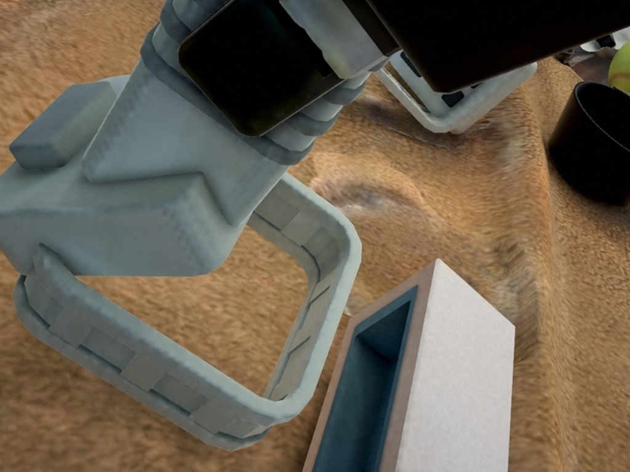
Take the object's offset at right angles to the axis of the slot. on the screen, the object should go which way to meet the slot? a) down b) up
a
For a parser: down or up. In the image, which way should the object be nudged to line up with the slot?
down
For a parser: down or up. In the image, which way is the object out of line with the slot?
up
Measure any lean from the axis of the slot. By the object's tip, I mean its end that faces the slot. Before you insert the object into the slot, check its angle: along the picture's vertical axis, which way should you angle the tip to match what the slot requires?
Down
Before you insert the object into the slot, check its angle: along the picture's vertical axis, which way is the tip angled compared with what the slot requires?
Up
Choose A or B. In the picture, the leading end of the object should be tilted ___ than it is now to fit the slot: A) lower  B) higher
A
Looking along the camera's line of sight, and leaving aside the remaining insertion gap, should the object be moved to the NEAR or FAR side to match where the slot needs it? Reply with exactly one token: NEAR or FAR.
NEAR
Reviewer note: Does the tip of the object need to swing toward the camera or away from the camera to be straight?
The tip needs to swing 3° away from the camera.
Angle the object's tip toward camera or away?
away
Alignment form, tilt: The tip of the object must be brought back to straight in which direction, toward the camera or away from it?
The tip must be brought back 3° away from the camera.
